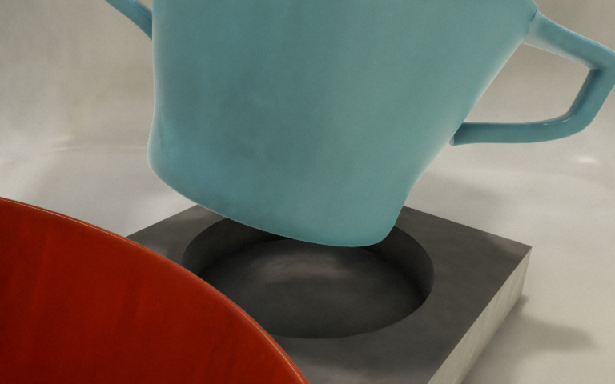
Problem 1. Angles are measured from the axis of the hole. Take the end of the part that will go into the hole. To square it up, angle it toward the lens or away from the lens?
Away from the lens
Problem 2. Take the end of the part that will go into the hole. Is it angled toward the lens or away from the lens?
Toward the lens
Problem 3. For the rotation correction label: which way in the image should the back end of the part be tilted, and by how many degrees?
Left, 17°
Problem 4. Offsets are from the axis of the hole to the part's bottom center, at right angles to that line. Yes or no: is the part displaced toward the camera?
Yes
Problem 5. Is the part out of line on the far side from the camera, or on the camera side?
On the camera side, 2 mm.
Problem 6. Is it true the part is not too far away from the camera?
Yes
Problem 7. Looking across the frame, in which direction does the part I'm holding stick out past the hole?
To the left.
